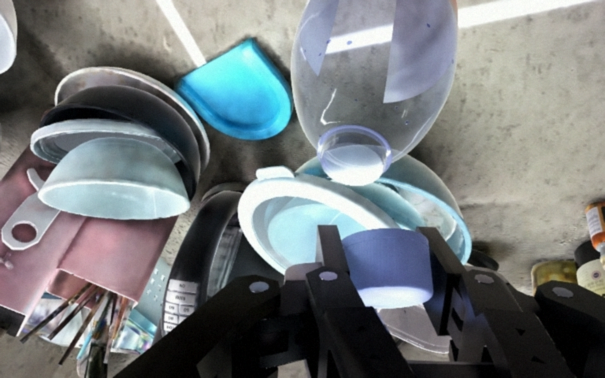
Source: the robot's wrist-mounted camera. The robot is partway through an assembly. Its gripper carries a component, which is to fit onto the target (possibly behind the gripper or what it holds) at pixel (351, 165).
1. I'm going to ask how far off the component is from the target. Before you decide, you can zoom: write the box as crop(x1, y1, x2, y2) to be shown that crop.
crop(280, 130, 520, 370)
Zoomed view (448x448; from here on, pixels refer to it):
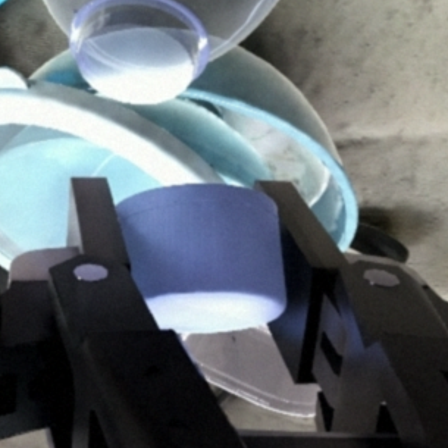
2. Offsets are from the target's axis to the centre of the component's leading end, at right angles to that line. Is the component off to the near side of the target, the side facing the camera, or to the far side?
near
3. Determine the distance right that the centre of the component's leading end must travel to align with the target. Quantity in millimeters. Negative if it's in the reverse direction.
-15.6
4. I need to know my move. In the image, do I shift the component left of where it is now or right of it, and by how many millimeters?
Left of it, 15.6 mm
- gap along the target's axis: 36.3 mm
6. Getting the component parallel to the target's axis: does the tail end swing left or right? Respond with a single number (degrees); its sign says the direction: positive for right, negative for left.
-11
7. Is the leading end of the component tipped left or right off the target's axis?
left
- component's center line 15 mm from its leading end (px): (198, 295)
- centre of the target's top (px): (133, 66)
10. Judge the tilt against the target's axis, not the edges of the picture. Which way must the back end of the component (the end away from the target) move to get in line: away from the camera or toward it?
Toward it
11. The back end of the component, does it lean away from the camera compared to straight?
Yes
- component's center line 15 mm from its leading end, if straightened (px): (183, 287)
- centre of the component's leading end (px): (192, 214)
